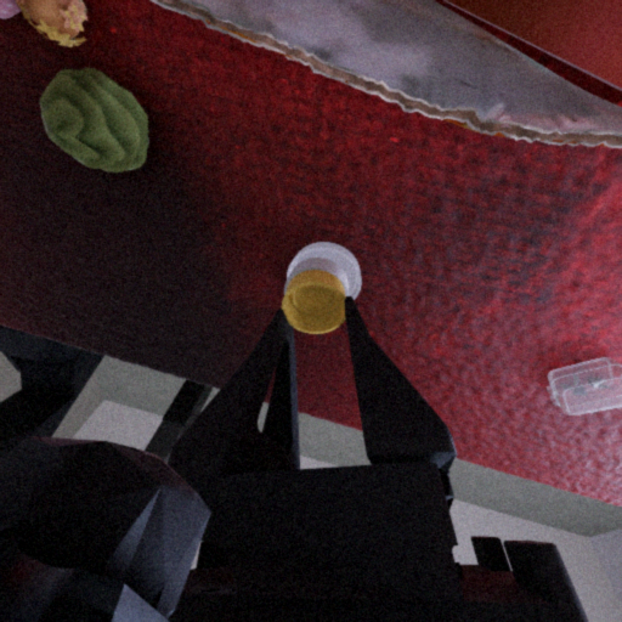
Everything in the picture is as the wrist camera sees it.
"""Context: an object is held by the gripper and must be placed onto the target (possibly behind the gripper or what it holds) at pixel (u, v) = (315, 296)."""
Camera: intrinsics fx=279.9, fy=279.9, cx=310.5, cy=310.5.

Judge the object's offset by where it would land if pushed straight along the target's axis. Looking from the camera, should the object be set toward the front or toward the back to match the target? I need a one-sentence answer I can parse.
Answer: It should be set toward the back.
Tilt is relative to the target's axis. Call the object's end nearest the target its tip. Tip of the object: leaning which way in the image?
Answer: Left
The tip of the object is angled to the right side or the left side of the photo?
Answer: It is angled to the left side.
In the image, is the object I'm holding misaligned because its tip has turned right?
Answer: No
